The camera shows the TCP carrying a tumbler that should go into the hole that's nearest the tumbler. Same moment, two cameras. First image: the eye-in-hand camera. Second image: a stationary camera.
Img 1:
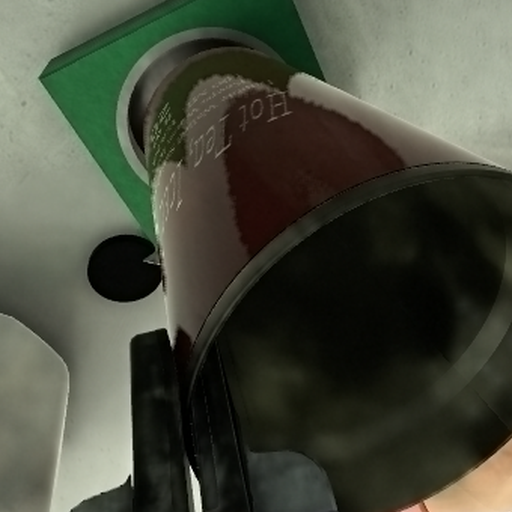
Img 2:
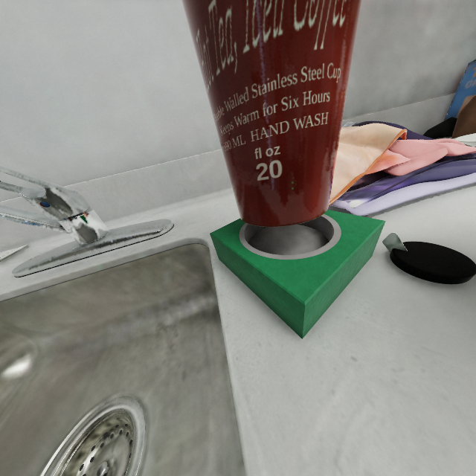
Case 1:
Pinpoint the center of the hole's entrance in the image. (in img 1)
(213, 122)
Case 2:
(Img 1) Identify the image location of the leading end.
(227, 130)
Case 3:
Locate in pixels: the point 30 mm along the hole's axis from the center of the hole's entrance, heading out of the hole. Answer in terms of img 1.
(222, 147)
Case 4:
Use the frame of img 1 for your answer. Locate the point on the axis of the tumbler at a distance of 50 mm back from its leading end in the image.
(264, 180)
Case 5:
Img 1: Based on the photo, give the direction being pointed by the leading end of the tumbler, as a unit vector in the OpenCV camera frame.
[-0.32, -0.42, 0.85]
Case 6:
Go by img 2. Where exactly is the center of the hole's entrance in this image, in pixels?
(284, 227)
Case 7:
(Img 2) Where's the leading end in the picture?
(280, 210)
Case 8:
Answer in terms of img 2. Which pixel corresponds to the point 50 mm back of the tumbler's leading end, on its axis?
(275, 141)
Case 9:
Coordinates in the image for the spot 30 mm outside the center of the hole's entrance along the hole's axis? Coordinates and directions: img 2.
(283, 194)
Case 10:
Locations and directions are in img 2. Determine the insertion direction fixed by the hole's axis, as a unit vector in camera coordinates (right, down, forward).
[0.20, 0.82, 0.53]
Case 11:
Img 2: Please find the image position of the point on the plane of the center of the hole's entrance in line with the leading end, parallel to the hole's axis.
(281, 226)
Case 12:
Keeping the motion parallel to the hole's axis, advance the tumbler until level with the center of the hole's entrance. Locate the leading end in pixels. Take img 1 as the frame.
(222, 119)
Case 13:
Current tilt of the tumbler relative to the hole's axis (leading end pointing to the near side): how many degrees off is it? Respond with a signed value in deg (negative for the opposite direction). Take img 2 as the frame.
+6
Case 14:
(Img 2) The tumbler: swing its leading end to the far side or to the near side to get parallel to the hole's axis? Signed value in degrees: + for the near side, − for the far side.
-6
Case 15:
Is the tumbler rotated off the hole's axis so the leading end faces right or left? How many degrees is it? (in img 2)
Right, 1 degree
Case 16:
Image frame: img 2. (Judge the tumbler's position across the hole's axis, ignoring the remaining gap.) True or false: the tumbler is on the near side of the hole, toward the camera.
False
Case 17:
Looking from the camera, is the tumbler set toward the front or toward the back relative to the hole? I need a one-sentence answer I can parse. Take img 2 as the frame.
It is set toward the back.
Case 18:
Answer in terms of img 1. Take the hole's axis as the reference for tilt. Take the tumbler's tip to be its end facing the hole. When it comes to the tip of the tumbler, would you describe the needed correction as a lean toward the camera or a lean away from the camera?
Away
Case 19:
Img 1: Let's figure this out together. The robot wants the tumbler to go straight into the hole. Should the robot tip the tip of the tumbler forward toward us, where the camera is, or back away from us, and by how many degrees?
Back away from us, 3 degrees.
